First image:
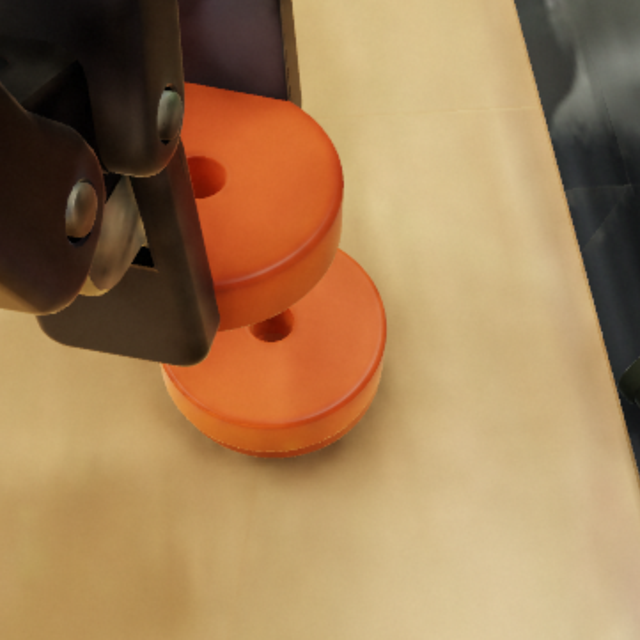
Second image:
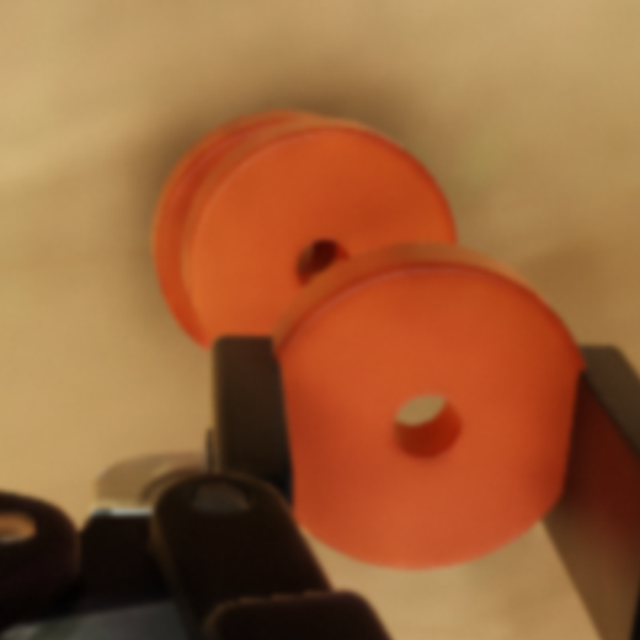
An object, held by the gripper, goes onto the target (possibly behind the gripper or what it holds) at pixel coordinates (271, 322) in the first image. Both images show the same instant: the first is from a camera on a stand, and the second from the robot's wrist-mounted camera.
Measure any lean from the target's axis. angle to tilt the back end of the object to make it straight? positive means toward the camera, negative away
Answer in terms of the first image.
+5.3°
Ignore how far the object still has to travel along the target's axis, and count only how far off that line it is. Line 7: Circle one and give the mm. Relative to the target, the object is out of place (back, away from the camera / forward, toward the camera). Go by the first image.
Forward, toward the camera, 2.3 mm
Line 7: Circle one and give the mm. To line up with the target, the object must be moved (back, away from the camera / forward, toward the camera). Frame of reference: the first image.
Back, away from the camera, 2.3 mm
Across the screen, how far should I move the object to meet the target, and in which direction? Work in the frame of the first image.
8.6 mm to the right
